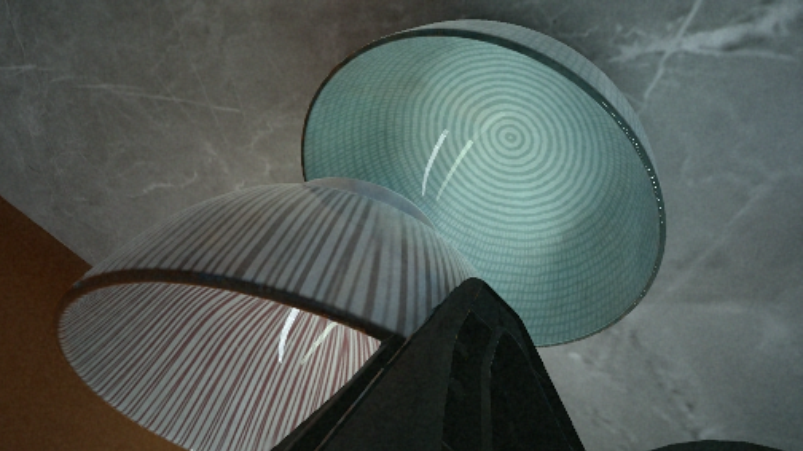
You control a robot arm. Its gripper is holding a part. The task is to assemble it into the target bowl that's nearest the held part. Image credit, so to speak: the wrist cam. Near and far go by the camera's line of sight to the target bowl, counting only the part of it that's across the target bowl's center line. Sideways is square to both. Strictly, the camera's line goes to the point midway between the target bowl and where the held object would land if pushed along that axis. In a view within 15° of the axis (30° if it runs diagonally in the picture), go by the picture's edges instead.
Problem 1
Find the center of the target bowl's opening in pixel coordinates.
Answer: (461, 214)
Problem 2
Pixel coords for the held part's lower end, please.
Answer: (361, 235)
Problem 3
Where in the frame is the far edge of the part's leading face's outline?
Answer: (336, 274)
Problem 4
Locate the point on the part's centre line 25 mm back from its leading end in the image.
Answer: (335, 304)
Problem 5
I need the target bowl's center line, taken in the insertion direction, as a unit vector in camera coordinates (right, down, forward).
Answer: [0.45, -0.60, 0.66]
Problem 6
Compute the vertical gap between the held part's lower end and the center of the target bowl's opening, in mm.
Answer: 18.8
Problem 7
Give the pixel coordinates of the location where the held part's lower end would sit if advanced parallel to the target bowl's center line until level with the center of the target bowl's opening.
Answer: (389, 200)
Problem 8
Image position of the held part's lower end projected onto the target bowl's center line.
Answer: (435, 253)
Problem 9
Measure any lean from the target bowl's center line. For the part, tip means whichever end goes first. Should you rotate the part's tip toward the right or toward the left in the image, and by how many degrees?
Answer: Toward the right, 15°
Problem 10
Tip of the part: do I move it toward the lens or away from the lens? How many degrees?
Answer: Away from the lens, 2°
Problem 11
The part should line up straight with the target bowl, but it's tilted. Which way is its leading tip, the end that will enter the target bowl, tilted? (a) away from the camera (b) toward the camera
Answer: b
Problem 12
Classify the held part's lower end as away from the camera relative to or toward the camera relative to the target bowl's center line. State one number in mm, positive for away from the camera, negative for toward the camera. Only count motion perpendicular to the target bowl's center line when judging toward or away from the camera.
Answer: 13.2
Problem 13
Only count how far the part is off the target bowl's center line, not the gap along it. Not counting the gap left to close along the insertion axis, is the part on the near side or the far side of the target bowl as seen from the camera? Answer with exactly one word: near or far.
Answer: far
